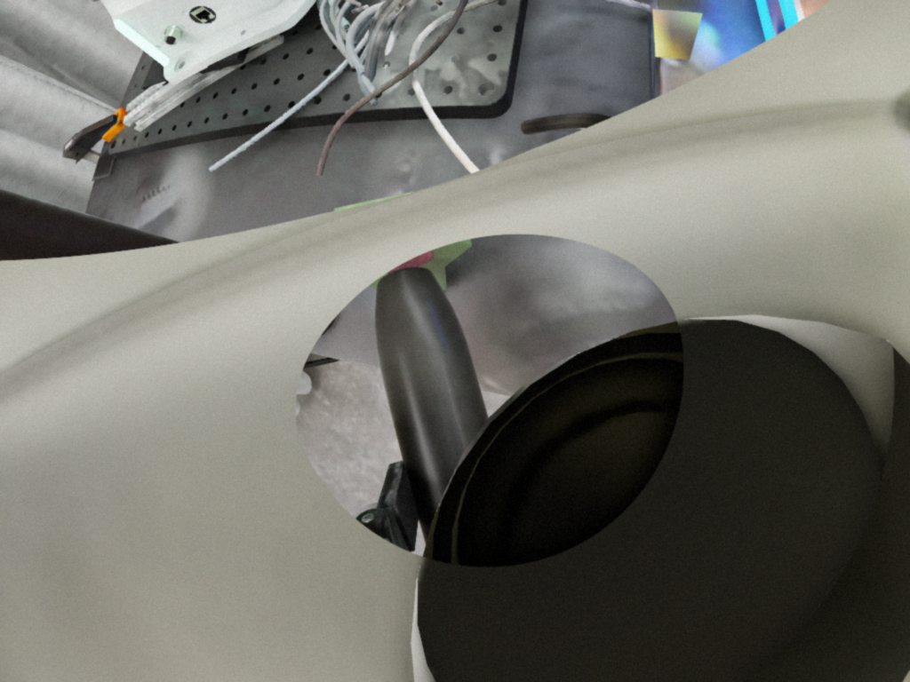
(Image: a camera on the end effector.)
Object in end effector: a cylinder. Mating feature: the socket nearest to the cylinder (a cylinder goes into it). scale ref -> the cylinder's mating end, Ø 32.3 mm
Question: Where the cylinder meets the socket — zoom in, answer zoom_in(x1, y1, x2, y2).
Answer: zoom_in(240, 210, 570, 540)
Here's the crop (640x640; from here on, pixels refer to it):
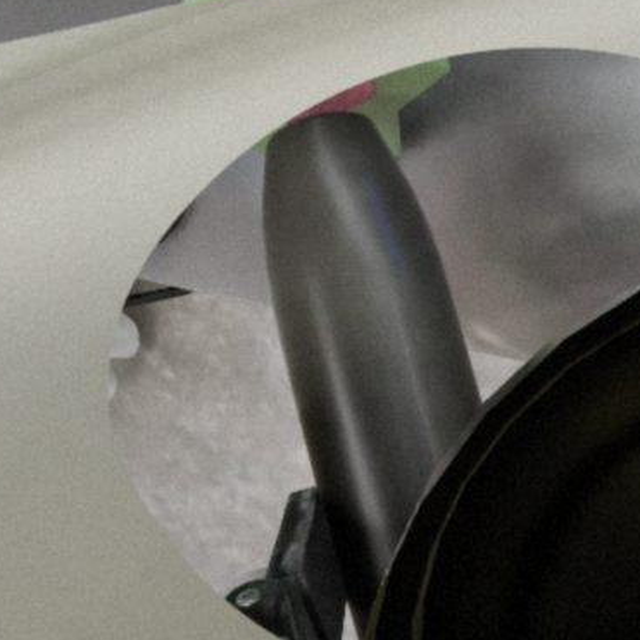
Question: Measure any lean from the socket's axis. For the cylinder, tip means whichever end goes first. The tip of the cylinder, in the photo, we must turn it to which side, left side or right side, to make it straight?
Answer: right
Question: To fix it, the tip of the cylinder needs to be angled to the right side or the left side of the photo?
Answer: It needs to be angled to the right side.
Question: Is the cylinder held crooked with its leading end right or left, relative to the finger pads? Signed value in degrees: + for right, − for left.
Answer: 0
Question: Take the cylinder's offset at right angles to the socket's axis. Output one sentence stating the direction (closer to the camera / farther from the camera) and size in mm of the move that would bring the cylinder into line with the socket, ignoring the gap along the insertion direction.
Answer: Move it 2 mm closer to the camera.
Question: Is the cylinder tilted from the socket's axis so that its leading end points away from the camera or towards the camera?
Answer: away
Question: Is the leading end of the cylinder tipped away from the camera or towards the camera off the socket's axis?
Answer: away
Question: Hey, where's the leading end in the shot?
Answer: (318, 130)
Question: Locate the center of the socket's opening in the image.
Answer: (301, 98)
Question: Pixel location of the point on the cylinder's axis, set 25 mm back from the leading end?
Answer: (344, 233)
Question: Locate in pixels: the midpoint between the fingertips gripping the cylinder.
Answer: (416, 500)
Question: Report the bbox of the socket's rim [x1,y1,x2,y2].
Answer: [231, 72, 371, 121]
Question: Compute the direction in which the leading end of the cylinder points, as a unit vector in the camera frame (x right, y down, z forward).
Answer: [-0.26, -0.95, 0.19]
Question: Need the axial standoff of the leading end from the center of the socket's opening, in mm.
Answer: 8
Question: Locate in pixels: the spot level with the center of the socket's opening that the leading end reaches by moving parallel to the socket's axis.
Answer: (313, 99)
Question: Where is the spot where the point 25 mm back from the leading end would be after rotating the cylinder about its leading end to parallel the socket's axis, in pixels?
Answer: (334, 237)
